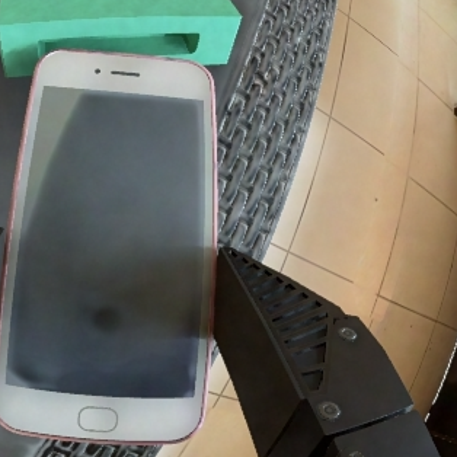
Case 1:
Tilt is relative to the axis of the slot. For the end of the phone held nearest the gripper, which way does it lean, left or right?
left
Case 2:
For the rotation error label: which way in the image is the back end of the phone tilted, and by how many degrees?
Left, 16.5°
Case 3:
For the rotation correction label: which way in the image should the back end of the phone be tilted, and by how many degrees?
Right, 16.5°
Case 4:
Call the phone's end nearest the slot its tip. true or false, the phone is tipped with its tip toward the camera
true
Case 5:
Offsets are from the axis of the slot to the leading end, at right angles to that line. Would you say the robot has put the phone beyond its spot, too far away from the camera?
No
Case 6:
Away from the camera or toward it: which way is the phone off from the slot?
toward
